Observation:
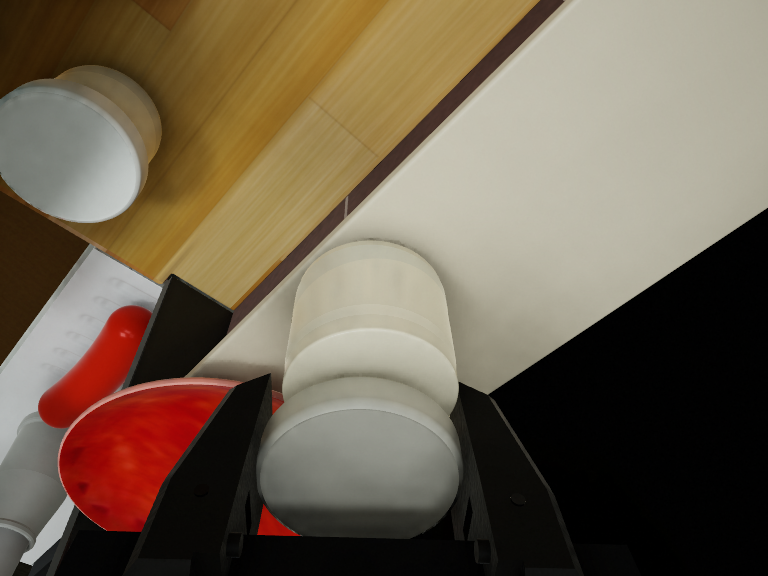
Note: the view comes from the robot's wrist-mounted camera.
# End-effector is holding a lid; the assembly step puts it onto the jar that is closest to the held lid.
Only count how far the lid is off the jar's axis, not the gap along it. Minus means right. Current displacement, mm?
2.1 mm
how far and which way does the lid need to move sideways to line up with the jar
2.1 mm right
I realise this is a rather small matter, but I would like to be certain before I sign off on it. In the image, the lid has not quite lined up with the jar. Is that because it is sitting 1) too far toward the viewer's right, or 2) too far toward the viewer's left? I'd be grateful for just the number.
2
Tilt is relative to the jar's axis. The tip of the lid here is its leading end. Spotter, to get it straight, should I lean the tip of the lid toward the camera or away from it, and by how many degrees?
Toward the camera, 8°
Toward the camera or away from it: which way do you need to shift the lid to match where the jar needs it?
Toward
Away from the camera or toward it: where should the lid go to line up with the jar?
Toward it
